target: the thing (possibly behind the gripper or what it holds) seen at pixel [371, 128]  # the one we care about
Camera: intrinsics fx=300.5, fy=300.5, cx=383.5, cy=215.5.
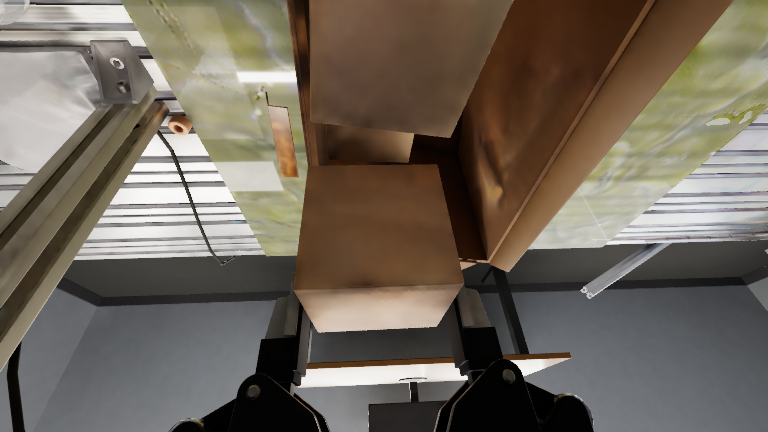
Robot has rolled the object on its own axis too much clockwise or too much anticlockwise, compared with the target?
anticlockwise
